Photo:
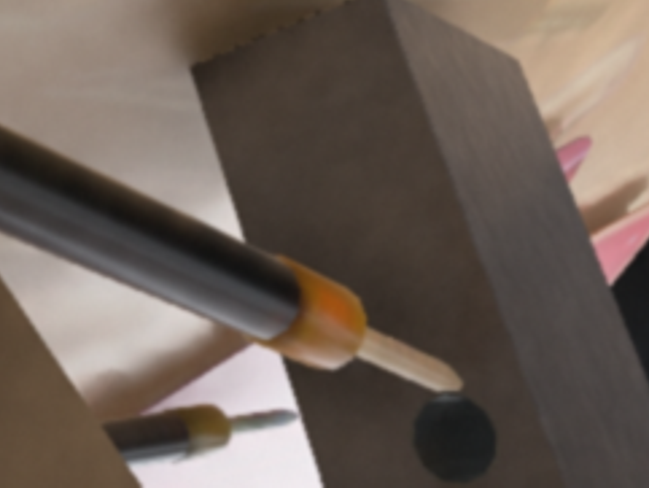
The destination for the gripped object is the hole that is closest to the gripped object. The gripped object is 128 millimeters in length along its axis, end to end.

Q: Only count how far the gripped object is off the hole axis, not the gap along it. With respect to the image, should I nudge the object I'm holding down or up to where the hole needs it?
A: down

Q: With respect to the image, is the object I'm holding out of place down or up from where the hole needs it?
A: up

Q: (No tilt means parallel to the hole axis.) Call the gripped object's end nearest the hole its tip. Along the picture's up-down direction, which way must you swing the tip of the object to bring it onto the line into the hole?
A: Upward

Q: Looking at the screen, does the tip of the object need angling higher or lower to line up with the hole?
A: Higher

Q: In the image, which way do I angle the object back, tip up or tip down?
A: Tip up

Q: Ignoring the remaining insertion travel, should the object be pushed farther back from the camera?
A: Yes.

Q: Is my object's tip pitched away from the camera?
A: No.
